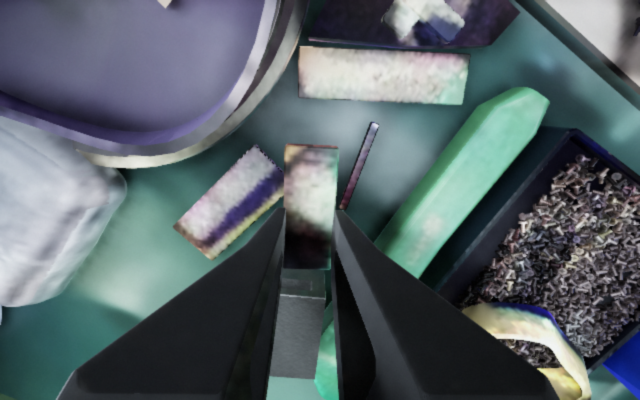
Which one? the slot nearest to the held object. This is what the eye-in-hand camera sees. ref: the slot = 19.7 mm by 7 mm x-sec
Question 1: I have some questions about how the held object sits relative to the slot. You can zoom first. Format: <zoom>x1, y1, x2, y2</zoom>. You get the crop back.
<zoom>190, 110, 400, 320</zoom>
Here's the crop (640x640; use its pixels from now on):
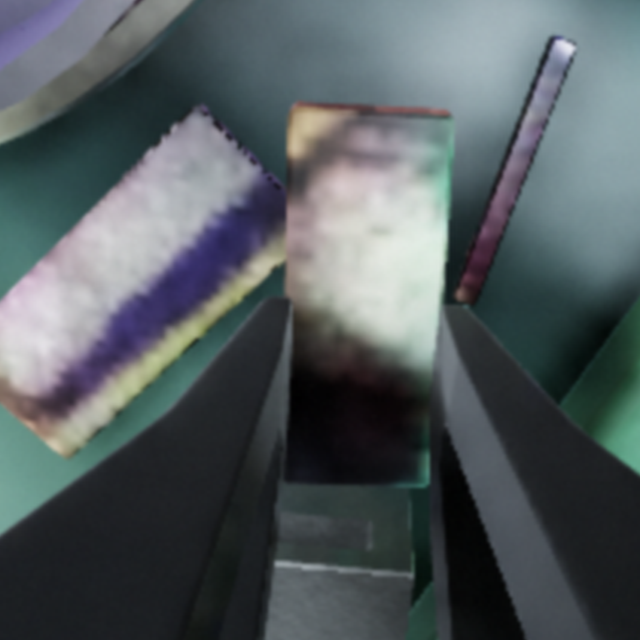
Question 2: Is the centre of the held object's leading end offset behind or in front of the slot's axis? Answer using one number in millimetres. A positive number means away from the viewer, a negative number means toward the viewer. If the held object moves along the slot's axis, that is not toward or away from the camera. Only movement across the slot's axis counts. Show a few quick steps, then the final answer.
Leading end at [355, 475], slot at [298, 528]
Gap along the axis ≈ 9.0 mm
Pushed straight in, it lands at [349, 535]
Its miss has a component of 2.1 px toward the viewer
Scale that way ≈ 4.33 px/mm
Offset = 2.1 / 4.33 = 0.5 mm
So: -0.5
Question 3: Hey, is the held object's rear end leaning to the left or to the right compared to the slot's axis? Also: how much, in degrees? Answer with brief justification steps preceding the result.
Leading end at [355, 475]
30 mm back along its center line: [365, 252]
If it were straight, that would be at [380, 253]
The difference has a component of 15.1 px to the left
At about 8.38 px/mm, that's 15.1 / 8.38 = 1.8 mm
Its rear end leans asin(1.8 / 30) = 3° that way, so its leading end points to the right
So: 3° left
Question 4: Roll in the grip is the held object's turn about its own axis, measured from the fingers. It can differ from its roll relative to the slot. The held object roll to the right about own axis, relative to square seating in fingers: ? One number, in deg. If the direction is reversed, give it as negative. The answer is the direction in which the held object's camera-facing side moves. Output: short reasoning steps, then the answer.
Across its leading end, its midline runs from [283, 473] to [427, 477]
Square in the fingers, that would run from [283, 474] to [427, 477]
So it's rolled about 1° to the left
So: -1
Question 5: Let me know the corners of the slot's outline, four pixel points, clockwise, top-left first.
[227, 507], [372, 520], [372, 551], [219, 537]
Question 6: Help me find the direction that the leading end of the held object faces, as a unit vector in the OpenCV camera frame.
[-0.05, 0.95, 0.30]
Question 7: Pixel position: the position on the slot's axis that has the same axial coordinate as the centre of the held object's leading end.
[304, 468]
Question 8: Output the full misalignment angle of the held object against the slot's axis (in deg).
3
